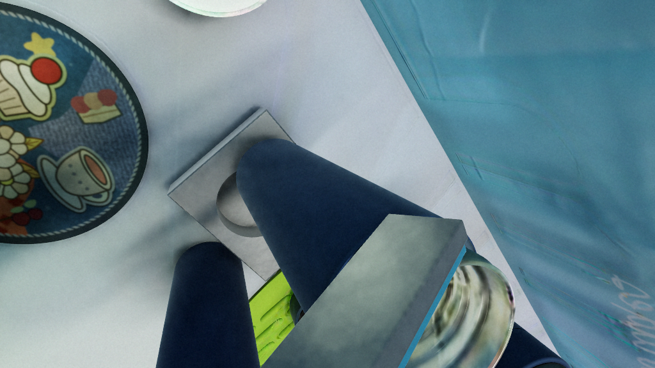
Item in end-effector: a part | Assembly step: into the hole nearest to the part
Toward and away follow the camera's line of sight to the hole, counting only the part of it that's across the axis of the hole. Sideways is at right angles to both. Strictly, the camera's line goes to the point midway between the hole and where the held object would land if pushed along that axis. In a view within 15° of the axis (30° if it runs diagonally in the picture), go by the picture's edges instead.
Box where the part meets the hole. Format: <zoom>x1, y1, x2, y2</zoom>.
<zoom>160, 60, 460, 360</zoom>
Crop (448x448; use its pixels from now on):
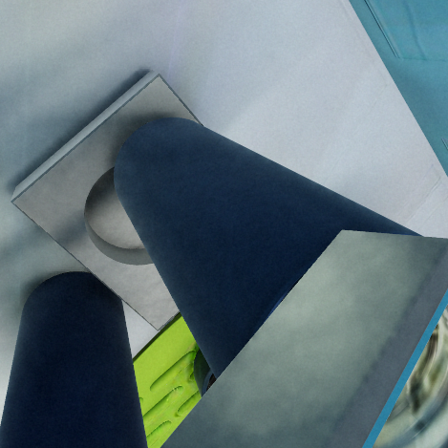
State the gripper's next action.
Tilt the part's rear end 4° left, pivoting on its leading end. Shift the part 25 mm left and 20 mm to the far side. Then push it straight in.
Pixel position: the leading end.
(171, 173)
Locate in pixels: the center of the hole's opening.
(142, 213)
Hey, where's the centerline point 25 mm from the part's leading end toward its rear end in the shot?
(182, 184)
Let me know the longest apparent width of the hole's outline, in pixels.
114
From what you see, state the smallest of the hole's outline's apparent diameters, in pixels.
105
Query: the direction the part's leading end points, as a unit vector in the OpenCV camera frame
[-0.38, -0.25, 0.89]
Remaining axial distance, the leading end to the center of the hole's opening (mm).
17 mm
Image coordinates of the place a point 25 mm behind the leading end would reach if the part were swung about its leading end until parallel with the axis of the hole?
(179, 185)
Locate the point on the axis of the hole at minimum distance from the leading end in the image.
(146, 222)
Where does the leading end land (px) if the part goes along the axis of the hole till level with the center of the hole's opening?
(166, 166)
